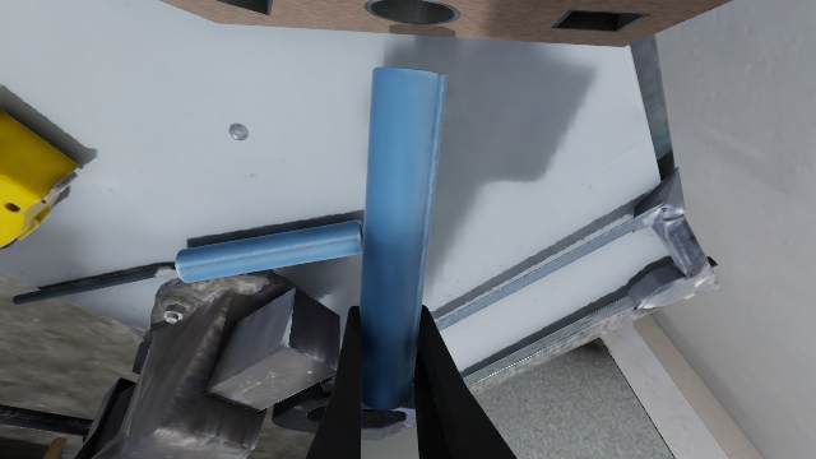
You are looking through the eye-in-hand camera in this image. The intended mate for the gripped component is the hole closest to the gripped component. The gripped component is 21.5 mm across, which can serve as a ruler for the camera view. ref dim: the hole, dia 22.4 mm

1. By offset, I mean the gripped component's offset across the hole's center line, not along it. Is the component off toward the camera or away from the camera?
away from the camera
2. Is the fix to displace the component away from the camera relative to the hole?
No
